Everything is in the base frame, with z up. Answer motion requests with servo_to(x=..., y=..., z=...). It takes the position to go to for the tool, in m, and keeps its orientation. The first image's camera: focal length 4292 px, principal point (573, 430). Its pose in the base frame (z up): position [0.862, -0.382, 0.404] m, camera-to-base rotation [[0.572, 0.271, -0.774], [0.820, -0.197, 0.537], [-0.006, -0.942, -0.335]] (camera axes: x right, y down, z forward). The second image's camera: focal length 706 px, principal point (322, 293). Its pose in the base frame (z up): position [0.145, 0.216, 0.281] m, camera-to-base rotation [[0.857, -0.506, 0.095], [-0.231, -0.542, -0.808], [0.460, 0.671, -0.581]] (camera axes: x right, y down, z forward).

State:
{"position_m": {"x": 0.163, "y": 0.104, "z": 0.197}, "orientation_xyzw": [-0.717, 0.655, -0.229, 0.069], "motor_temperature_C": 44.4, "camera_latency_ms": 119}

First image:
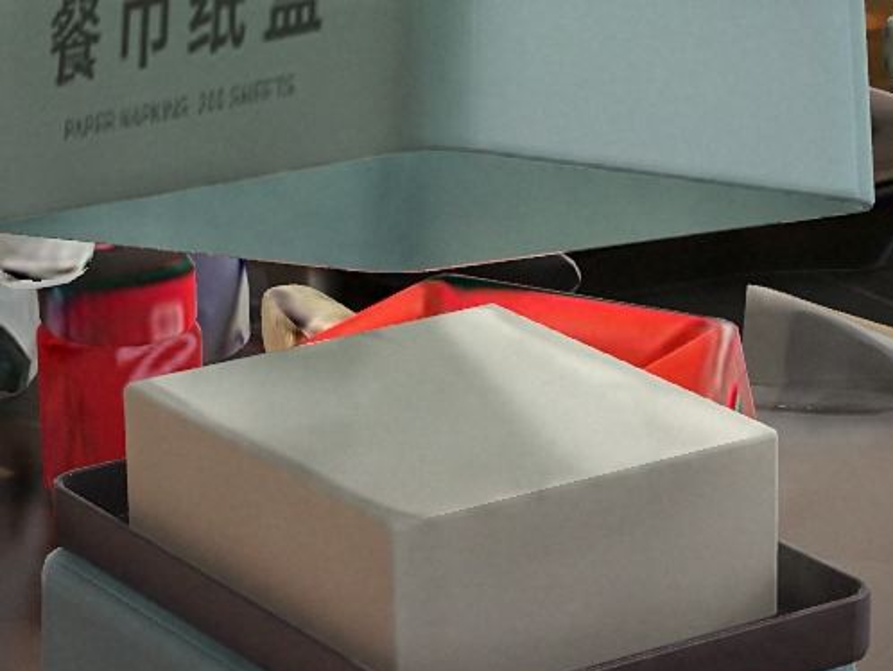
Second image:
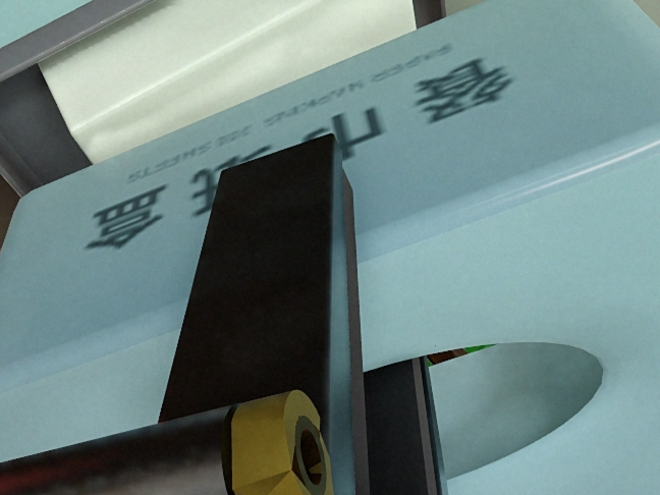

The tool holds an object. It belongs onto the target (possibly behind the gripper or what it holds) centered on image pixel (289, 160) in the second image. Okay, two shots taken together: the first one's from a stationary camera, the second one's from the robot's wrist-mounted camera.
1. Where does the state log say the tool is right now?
{"x": 0.163, "y": 0.104, "z": 0.197}
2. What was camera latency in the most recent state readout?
119 ms
